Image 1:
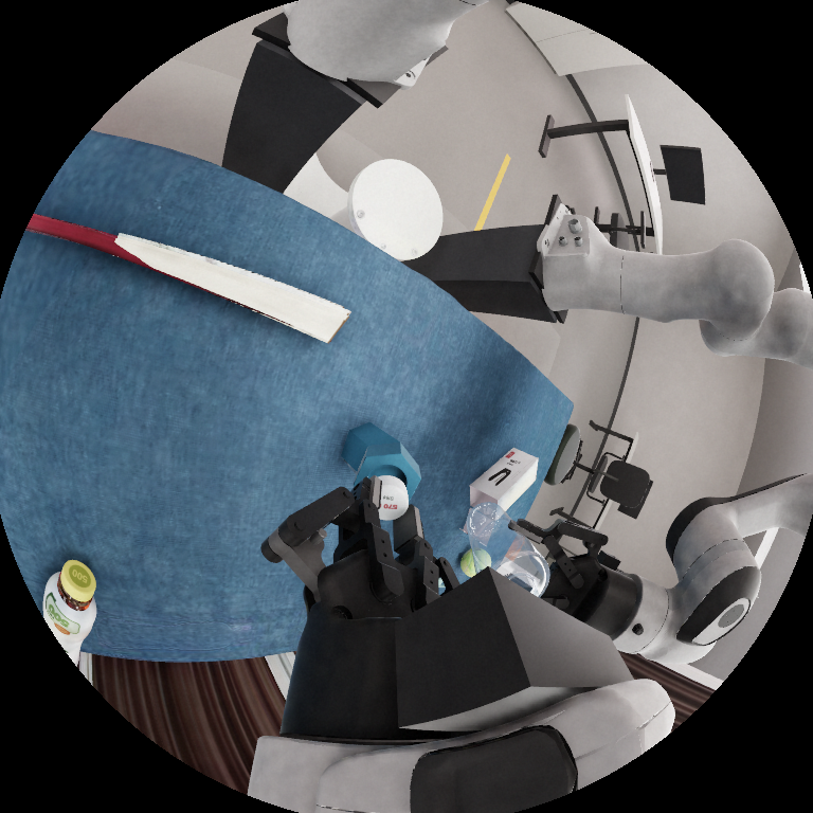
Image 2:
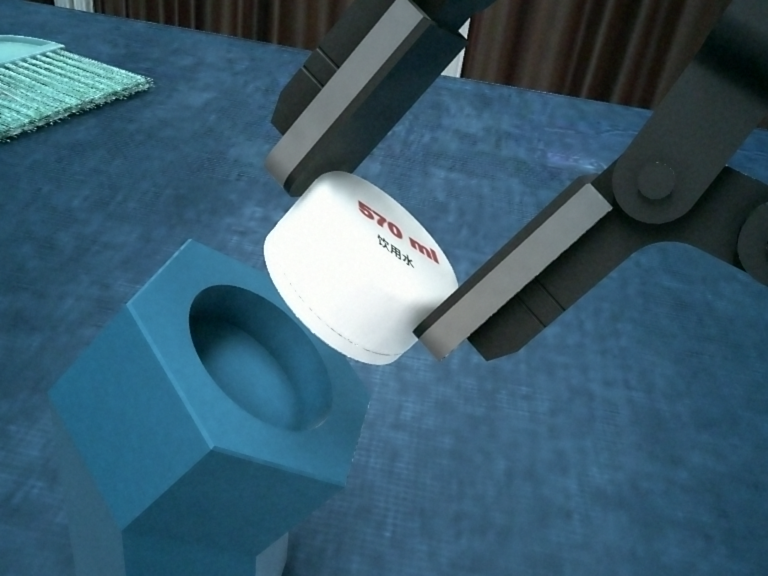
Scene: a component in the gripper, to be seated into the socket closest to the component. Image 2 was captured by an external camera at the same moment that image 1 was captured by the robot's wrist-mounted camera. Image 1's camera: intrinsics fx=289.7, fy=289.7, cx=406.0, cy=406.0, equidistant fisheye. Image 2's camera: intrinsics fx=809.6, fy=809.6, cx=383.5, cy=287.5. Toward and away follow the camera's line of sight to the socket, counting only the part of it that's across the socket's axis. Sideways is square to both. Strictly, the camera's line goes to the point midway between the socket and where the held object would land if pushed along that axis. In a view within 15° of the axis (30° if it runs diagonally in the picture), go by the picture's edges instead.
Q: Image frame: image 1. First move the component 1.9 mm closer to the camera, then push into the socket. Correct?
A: Not yet. That move goes the wrong way. Move the component 1.9 mm farther from the camera. Then push it straight in.
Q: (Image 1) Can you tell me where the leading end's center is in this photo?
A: x=386, y=492
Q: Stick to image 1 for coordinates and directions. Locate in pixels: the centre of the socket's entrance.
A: x=387, y=482
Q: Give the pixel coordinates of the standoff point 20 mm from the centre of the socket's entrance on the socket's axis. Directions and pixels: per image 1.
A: x=386, y=494
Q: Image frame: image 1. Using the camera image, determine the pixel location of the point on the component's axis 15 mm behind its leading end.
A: x=386, y=503
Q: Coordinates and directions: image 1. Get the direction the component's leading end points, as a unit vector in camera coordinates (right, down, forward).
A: [-0.06, -0.25, 0.97]
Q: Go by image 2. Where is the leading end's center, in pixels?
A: x=333, y=295
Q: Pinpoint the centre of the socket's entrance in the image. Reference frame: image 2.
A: x=264, y=354
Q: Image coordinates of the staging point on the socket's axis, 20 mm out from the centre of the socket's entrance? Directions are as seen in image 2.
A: x=330, y=292
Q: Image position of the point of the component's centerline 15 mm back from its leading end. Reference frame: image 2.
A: x=387, y=241
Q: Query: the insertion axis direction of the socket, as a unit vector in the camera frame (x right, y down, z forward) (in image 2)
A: [-0.67, 0.61, 0.41]
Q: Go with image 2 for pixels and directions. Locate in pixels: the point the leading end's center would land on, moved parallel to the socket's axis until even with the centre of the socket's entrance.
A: x=264, y=361
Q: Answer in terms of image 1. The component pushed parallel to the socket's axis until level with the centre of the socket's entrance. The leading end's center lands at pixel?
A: x=387, y=480
